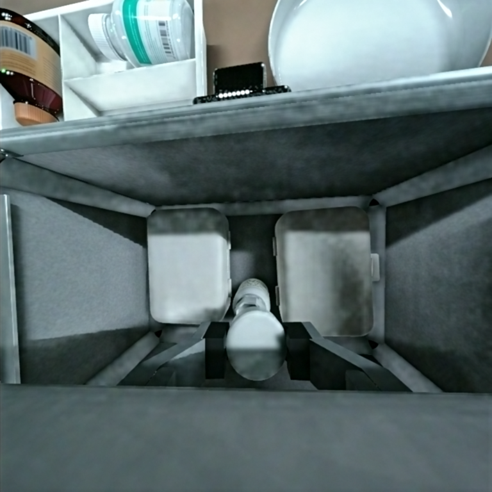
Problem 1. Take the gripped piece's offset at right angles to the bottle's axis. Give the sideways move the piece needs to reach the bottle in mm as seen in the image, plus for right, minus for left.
-5.0 mm

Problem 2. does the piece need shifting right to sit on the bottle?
no

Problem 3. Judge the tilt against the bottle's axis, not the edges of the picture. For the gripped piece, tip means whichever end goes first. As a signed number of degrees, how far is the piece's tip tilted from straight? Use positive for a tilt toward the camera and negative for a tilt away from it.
-16.3°

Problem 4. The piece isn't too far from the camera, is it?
No, it isn't.

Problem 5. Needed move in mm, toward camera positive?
-4.6 mm

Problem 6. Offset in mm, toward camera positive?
4.6 mm
